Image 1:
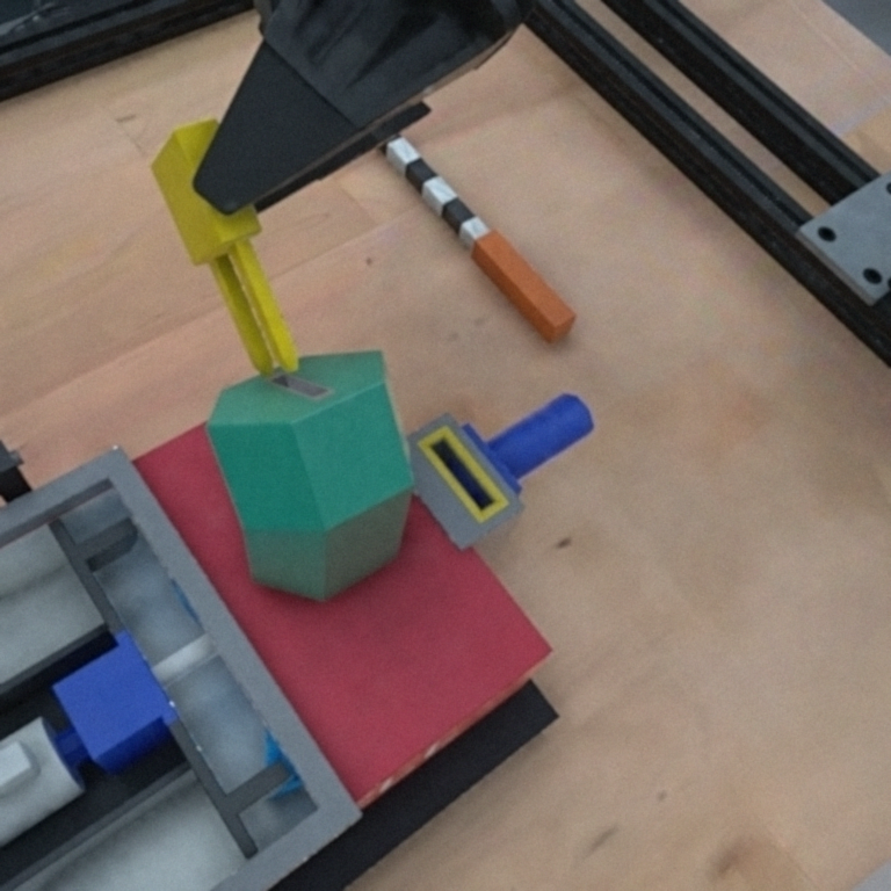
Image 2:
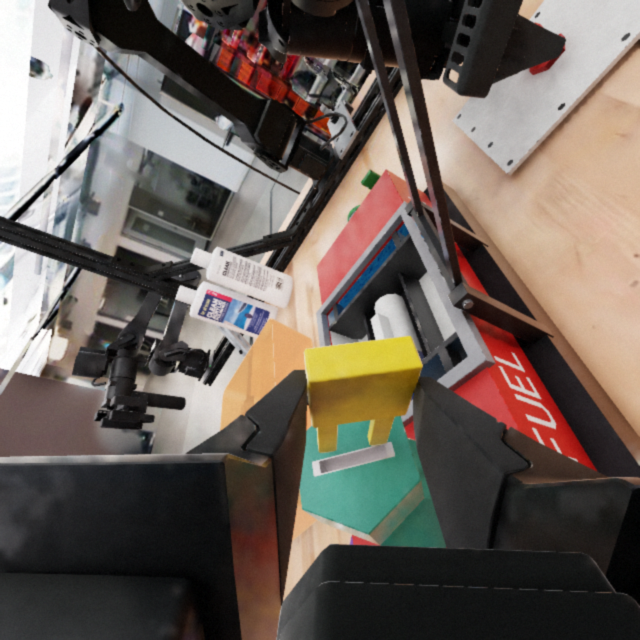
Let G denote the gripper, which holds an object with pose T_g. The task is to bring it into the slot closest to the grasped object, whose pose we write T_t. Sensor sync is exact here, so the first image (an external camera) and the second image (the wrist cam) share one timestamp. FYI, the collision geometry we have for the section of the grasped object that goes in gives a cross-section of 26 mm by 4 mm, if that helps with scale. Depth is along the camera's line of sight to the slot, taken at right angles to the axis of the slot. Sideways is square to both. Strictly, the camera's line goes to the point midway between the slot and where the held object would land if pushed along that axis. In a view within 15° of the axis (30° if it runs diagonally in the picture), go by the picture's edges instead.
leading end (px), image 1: [280, 373]
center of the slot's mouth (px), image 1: [297, 385]
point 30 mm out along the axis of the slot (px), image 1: [262, 273]
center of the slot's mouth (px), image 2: [352, 459]
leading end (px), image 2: [351, 446]
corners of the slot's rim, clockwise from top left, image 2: [318, 461], [384, 444], [387, 456], [320, 473]
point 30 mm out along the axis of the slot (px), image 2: [335, 431]
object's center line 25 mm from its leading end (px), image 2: [355, 418]
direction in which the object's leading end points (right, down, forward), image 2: [0.02, 0.65, 0.76]
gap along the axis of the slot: 4.3 mm
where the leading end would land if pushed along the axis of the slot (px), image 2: [353, 450]
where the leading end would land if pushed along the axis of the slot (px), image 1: [285, 389]
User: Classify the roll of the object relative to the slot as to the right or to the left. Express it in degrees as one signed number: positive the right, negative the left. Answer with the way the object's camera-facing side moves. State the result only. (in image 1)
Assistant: -1
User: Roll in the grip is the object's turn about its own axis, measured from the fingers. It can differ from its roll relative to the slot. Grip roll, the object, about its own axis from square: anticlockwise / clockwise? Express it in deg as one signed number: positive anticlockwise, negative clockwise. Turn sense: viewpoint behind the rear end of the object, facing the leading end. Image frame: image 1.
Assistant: 10
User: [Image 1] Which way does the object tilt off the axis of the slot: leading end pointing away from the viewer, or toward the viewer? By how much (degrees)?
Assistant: toward, 13 degrees
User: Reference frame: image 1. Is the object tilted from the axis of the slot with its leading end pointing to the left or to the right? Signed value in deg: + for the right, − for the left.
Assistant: 5
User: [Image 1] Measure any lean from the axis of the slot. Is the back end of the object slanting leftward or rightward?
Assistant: It slants leftward.
